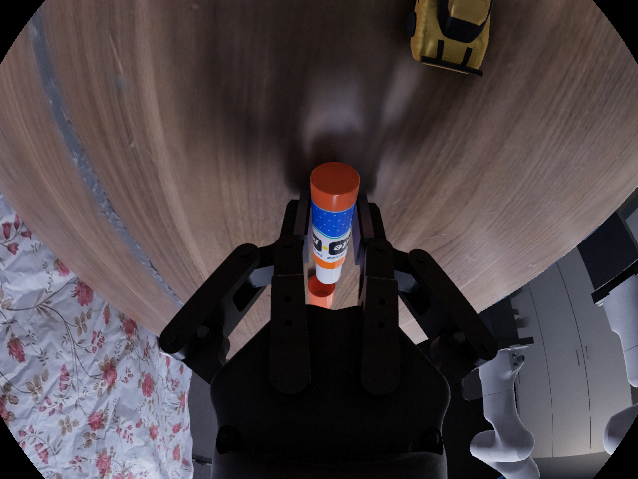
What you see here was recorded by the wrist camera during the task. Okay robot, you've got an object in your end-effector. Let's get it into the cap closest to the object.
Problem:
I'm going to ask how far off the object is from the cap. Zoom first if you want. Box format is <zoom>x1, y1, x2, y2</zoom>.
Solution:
<zoom>300, 200, 410, 310</zoom>
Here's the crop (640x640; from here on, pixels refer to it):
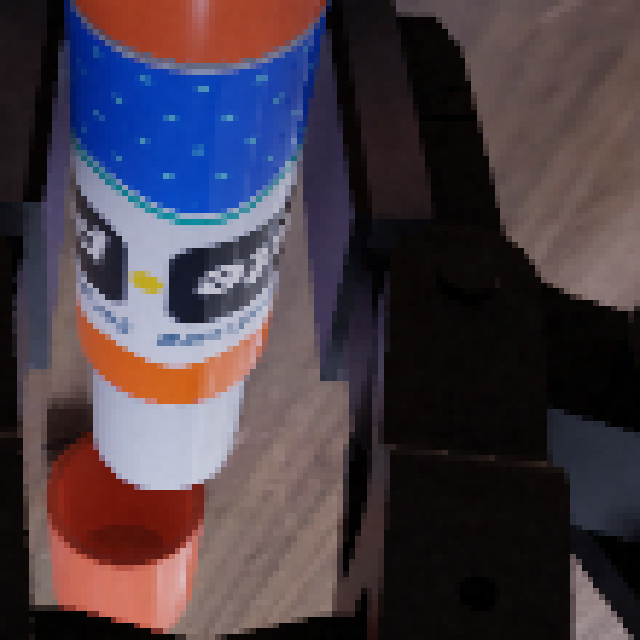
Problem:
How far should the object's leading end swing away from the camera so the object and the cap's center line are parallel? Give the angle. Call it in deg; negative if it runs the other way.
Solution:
-3
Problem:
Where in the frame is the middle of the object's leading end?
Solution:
(164, 426)
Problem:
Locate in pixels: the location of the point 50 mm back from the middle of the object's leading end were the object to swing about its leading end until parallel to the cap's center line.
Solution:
(179, 224)
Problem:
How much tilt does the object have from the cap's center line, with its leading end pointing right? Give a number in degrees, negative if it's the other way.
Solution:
0
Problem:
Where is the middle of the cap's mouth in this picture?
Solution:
(125, 494)
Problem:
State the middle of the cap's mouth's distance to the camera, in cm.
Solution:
22.8 cm
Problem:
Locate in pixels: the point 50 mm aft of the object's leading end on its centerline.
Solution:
(178, 243)
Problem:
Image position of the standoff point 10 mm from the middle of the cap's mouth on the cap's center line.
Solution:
(126, 466)
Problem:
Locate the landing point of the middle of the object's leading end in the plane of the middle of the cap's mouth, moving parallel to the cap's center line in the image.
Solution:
(159, 483)
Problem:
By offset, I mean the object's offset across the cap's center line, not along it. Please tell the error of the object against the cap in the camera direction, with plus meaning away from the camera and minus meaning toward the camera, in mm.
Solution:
+2.2 mm
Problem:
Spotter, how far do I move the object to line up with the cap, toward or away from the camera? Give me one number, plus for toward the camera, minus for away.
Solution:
+2.2 mm
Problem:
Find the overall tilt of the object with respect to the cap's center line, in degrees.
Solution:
3°
